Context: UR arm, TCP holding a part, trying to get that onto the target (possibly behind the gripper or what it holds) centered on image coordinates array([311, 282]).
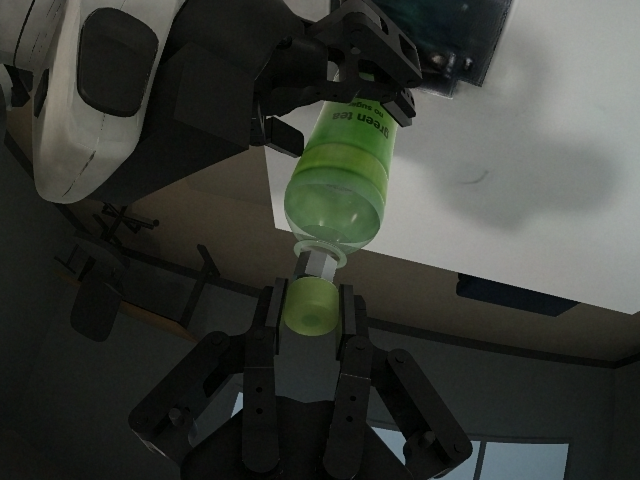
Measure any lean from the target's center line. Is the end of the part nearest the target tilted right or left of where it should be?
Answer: left
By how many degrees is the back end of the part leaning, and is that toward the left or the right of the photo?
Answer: 8.3°, toward the right.
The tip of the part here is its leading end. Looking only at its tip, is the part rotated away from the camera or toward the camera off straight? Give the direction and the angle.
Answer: Away from the camera, 24.1°
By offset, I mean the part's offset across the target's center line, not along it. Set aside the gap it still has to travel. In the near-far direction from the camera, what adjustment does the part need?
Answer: Move it farther from the camera.
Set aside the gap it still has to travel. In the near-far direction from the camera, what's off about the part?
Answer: It's too near the camera.
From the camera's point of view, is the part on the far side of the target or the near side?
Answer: The near side
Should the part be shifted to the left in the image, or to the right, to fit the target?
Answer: It should be shifted to the left.
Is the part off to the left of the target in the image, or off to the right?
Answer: It's off to the right.
